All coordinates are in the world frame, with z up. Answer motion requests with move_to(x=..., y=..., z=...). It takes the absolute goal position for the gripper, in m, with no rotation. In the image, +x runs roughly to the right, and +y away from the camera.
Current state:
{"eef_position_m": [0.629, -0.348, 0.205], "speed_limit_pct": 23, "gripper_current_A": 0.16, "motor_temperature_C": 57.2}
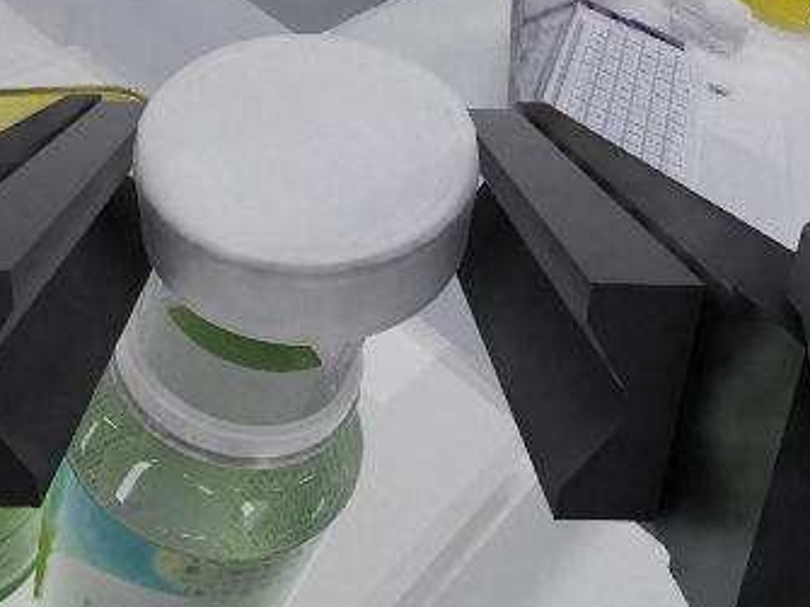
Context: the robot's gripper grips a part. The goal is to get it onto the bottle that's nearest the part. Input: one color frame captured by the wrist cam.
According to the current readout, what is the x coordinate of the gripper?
0.629
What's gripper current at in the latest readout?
0.16 A
